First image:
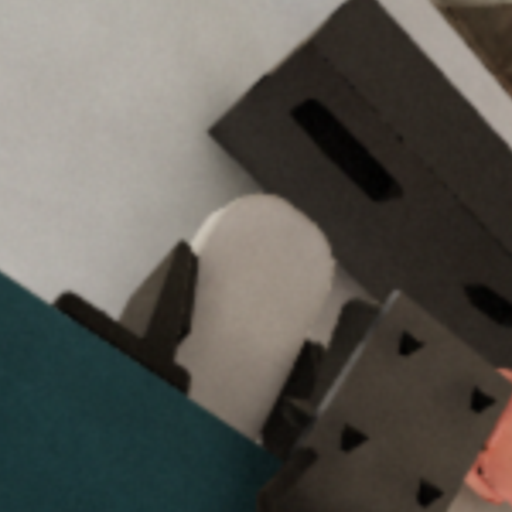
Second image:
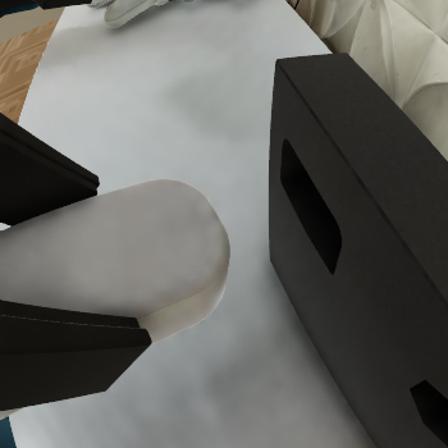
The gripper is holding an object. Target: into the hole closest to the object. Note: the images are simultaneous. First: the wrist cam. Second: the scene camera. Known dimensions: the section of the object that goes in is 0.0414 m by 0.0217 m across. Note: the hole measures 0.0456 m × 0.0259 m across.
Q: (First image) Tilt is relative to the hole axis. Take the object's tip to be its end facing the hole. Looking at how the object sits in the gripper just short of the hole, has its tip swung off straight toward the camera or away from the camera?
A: Its tip has swung 11° away from the camera.

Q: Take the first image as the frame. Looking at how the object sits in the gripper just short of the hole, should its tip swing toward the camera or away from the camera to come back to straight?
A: Its tip should swing 11° toward the camera.

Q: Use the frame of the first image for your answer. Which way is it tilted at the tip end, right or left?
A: left

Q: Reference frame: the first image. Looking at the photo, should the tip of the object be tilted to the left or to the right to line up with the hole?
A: To the right.

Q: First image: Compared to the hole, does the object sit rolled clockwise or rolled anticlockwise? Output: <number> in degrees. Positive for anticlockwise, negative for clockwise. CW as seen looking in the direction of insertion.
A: -2

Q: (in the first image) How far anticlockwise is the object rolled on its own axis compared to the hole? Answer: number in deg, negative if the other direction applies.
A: -2

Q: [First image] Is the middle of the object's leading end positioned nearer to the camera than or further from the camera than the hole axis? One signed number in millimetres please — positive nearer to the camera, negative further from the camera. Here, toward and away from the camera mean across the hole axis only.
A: 0.3

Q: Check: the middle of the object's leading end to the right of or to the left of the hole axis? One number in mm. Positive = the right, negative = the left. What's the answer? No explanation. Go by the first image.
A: -0.3

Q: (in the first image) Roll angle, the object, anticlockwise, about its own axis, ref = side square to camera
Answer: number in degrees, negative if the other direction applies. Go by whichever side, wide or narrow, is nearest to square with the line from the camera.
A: -18
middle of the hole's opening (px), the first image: [345, 153]
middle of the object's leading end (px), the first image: [288, 217]
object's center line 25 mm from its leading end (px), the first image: [252, 281]
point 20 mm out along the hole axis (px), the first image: [309, 195]
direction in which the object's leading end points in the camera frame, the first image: [0.42, -0.74, 0.53]
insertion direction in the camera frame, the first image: [0.62, -0.69, 0.37]
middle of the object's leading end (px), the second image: [217, 232]
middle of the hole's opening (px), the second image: [306, 204]
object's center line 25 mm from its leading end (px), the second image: [141, 259]
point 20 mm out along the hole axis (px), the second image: [248, 223]
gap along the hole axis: 30.5 mm
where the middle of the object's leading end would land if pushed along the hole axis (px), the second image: [305, 203]
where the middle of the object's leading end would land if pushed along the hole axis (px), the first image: [345, 152]

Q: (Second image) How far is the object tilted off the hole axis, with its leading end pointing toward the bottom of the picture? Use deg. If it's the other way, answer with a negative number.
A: 1
